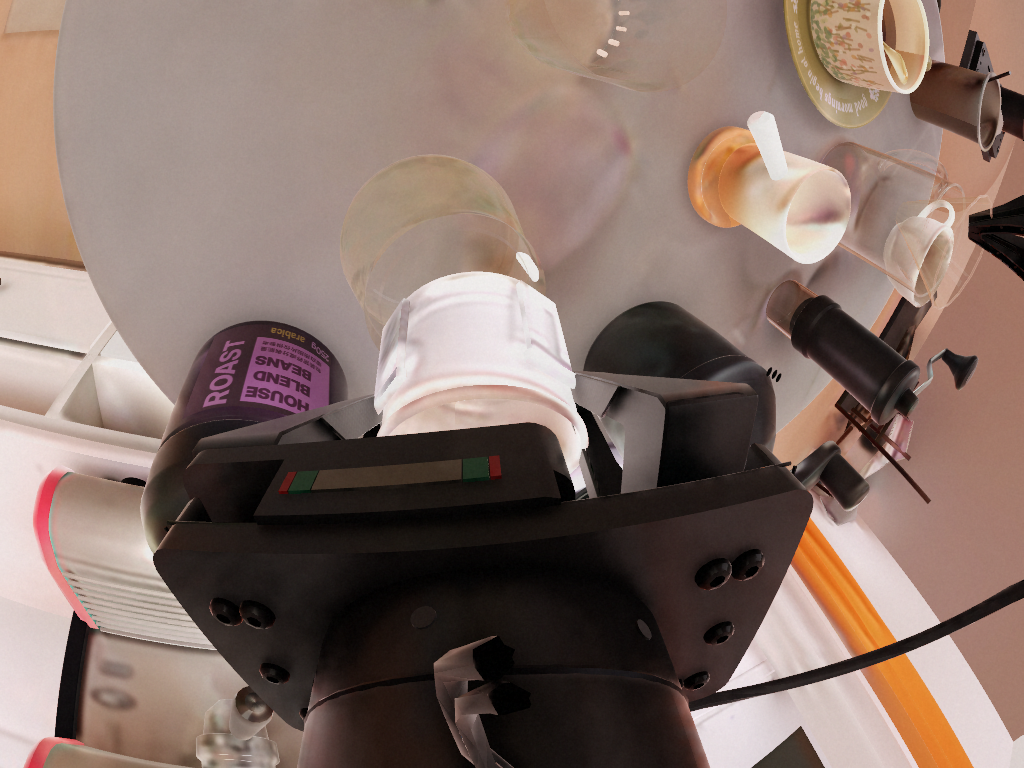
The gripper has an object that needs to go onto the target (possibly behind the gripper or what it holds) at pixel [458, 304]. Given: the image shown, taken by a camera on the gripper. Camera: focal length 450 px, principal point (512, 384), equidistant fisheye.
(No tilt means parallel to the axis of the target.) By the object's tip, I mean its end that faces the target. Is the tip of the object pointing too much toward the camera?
Yes
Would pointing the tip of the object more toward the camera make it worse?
Yes
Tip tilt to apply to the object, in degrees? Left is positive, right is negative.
+15.1°
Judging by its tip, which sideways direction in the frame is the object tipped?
Right
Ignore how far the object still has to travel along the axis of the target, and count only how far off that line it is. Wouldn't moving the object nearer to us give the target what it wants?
Yes
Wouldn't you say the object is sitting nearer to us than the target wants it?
No
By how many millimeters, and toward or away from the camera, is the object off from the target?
10.5 mm away from the camera.
